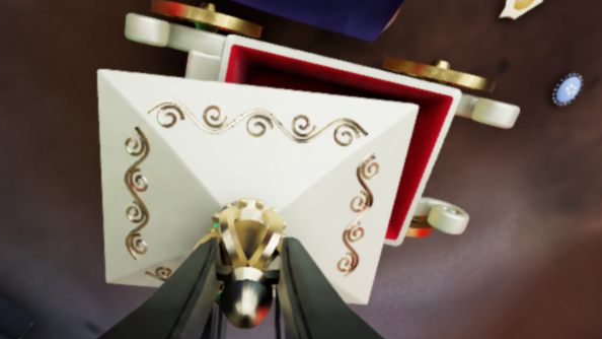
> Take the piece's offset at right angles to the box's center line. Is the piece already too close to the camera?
No
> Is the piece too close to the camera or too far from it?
Too far
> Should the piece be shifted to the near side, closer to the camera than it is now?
Yes
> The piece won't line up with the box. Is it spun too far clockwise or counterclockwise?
It's spun 7° too far counterclockwise.
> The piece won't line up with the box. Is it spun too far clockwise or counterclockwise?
It's spun 7° too far counterclockwise.
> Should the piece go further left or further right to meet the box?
right
